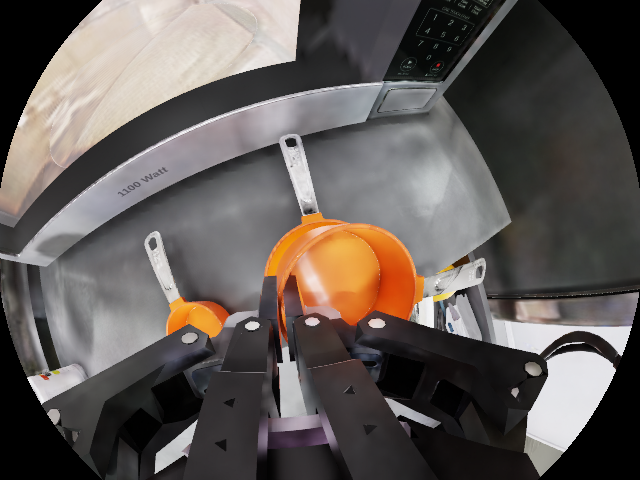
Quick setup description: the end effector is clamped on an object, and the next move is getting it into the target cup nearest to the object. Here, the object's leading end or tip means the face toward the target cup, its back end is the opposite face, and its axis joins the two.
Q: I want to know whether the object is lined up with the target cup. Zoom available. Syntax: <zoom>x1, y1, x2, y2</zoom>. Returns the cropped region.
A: <zoom>210, 180, 450, 420</zoom>
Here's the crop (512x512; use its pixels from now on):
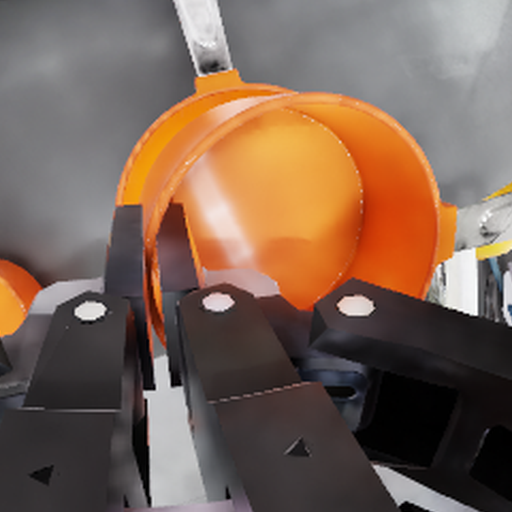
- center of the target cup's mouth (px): x=254, y=217
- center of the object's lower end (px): x=260, y=221
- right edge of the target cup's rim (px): x=377, y=214
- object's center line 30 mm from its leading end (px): x=304, y=257
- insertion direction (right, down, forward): [-0.12, 0.18, 0.98]
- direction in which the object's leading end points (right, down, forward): [-0.28, -0.09, 0.96]
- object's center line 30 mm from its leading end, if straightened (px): x=284, y=223
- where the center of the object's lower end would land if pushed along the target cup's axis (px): x=251, y=221

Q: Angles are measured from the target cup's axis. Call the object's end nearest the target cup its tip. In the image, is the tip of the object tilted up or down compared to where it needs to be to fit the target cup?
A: up

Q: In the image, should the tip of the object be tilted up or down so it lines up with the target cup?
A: down

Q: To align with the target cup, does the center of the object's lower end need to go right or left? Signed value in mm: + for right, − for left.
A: 1

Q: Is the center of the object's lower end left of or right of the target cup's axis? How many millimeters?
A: left, 1 mm

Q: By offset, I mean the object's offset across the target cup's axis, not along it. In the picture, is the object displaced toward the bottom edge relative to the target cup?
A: Yes

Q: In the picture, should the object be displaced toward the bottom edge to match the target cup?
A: No

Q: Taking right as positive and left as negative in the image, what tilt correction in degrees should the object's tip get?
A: 10°

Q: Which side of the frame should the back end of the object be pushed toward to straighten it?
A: Left
